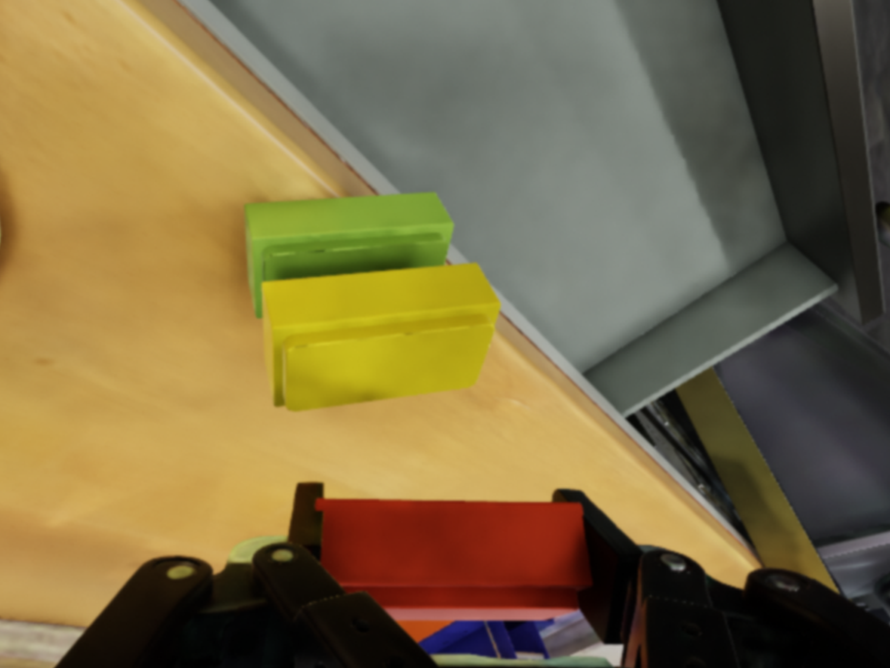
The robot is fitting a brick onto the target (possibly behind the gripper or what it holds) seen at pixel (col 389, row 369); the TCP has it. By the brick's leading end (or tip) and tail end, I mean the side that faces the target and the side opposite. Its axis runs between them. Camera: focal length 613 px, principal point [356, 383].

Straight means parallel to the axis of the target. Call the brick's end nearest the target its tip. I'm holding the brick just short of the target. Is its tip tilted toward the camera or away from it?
Toward the camera.

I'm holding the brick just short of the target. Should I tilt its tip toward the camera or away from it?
Away from the camera.

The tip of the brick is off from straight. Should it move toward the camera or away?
away

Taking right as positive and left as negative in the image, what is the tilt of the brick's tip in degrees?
17°

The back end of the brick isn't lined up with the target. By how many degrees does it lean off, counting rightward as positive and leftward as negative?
-17°

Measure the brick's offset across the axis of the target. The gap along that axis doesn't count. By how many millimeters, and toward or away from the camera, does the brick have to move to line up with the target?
16 mm toward the camera.
